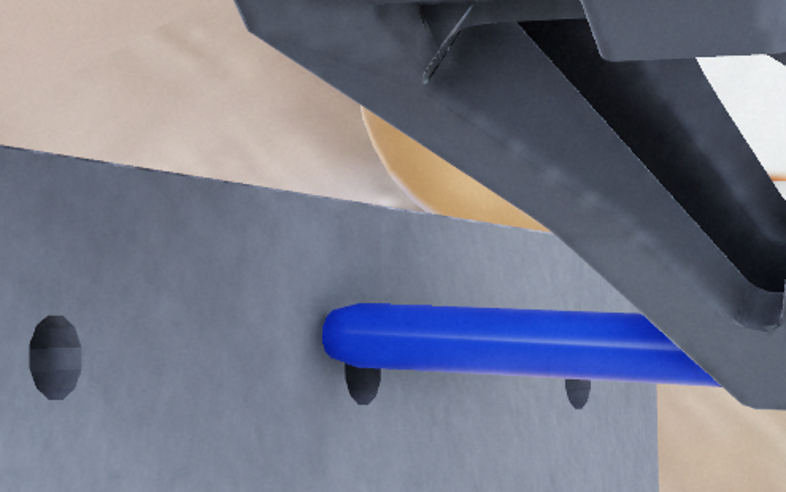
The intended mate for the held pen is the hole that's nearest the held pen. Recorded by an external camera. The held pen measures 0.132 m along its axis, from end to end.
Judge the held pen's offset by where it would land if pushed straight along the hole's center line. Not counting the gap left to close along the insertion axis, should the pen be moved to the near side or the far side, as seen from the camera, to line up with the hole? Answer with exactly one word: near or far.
far
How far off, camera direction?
8 mm too close to the camera.
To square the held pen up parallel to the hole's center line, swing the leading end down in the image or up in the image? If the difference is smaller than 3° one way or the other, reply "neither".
Down
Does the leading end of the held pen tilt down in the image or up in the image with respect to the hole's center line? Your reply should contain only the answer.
Up
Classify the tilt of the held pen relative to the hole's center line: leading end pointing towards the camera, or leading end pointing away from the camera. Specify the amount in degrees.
1° away
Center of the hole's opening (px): [363, 370]
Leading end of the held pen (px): [335, 334]
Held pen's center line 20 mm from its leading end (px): [480, 340]
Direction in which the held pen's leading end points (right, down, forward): [-0.86, -0.01, 0.52]
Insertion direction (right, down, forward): [-0.86, 0.06, 0.51]
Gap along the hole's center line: 1 mm
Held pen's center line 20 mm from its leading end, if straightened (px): [481, 328]
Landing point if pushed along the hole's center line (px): [328, 334]
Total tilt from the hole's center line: 4°
